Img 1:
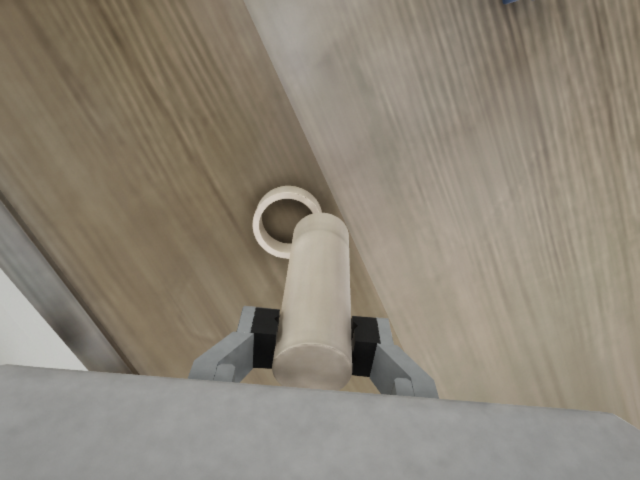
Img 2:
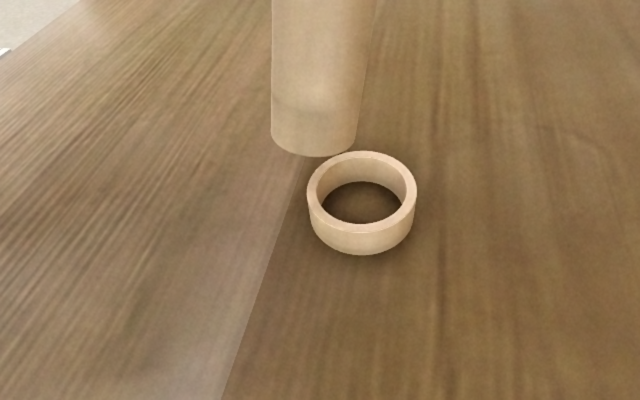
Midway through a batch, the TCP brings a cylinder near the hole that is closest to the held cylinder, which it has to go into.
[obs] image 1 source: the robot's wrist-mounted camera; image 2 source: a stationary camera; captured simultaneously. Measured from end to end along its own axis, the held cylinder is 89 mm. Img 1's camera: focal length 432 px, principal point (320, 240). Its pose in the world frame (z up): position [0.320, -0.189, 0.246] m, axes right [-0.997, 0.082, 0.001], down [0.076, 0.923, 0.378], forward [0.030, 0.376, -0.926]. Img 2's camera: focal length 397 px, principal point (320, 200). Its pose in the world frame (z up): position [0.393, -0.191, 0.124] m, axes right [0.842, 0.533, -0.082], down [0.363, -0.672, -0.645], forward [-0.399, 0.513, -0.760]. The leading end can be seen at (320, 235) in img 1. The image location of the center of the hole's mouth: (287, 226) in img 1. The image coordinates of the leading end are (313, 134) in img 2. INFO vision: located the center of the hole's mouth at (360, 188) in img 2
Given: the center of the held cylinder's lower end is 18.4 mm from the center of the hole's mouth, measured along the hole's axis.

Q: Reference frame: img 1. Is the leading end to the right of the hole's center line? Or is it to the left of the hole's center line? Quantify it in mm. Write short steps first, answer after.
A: Leading end at (320, 235), hole at (287, 226)
Gap along the axis ≈ 18.4 mm
Pushed straight in, it lands at (320, 223)
Its miss has a component of 32.7 px to the right
Scale that way ≈ 1.75 px/mm
Offset = 32.7 / 1.75 = 18.7 mm
=> right, 18.7 mm
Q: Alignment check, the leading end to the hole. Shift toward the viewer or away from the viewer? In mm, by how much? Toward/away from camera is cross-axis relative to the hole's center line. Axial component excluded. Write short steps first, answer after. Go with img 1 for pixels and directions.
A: Img 1: leading end at (320, 235), hole at (287, 226)
Img 2: leading end at (313, 134), hole at (360, 188)
Let g be the gap along the axis, d the offset away from img 1's camera, and s the offset to the right in img 1
s ≈ 18.7 mm
In img 1 it looks 1.4 mm out along the axis: 0.36 g + 0.93 d - 0.1 s = 1.4
In img 2 it looks 19.1 mm out along the axis: 0.67 g + 0.58 d + 0.47 s = 19.1
Solving: g = 18.6 mm, d = -3.7 mm
=> away, 3.7 mm
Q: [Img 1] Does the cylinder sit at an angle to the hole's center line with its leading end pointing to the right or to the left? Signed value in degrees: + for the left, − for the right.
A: -1
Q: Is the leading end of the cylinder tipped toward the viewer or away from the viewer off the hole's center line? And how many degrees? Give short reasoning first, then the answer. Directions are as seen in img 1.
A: Leading end at (320, 235)
50 mm back along its center line: (317, 299)
If it were straight, that would be at (321, 279)
The difference has a component of 21.7 px away from the viewer
At about 2.05 px/mm, that's 21.7 / 2.05 = 10.6 mm
Its rear end leans asin(10.6 / 50) = 12° that way, so its leading end points toward the viewer
=> toward, 12°
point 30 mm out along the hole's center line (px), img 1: (283, 247)
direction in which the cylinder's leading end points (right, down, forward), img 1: [0.03, -0.56, 0.83]
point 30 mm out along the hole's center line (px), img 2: (360, 123)
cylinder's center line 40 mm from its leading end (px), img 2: (321, 14)
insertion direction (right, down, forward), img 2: [0.08, 0.64, 0.76]
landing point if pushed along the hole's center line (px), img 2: (317, 170)
